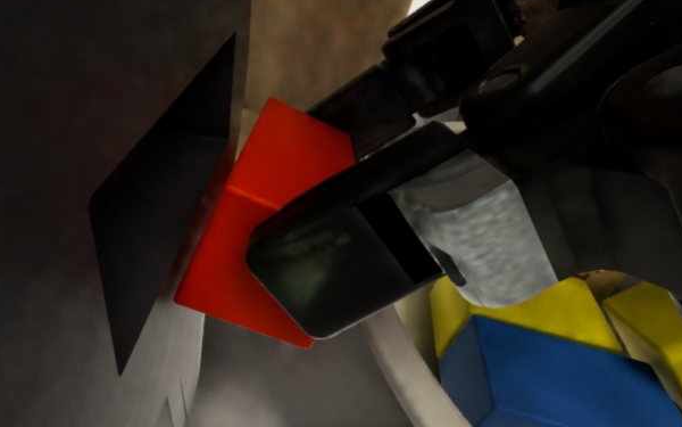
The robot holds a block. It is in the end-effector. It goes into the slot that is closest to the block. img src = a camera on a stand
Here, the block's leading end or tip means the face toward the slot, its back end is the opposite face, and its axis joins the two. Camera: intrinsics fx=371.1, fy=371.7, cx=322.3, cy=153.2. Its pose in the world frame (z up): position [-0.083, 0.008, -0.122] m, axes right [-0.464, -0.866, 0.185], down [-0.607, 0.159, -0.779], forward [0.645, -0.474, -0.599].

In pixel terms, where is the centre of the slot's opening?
[194, 155]
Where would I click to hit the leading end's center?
[232, 173]
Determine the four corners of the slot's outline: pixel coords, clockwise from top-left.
[236, 30], [228, 141], [119, 379], [86, 200]
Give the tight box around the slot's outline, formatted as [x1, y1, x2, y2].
[86, 30, 236, 379]
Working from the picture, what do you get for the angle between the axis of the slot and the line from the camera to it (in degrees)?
76
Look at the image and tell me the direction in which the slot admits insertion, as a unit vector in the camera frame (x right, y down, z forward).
[-0.98, -0.17, -0.09]
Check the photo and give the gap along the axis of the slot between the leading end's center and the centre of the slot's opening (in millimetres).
4
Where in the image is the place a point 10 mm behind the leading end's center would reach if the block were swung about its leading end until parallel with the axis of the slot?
[273, 179]
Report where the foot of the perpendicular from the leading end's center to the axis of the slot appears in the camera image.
[217, 159]
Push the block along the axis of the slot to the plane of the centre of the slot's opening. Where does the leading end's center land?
[215, 170]
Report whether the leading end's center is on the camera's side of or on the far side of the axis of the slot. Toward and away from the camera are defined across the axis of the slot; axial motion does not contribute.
Far side
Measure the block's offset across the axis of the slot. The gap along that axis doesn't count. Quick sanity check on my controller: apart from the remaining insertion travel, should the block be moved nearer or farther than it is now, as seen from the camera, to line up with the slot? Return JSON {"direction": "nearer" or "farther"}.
{"direction": "nearer"}
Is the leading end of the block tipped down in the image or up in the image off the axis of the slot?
Up
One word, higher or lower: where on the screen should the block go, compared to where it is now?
higher
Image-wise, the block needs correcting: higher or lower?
Higher
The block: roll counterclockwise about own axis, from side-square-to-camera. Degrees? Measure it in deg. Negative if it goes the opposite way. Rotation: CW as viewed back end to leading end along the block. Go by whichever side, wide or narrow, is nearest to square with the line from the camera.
28
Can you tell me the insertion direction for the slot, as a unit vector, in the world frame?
[0.50, 0.87, 0.00]
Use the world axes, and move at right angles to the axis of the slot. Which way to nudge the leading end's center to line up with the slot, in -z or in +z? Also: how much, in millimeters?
16 mm +z
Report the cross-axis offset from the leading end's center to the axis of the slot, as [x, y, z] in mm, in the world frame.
[-13.3, 7.7, 16.5]
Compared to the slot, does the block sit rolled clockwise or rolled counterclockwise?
Clockwise
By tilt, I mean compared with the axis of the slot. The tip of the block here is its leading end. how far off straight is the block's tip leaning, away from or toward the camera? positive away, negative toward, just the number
-7°
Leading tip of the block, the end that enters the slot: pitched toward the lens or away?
Toward the lens
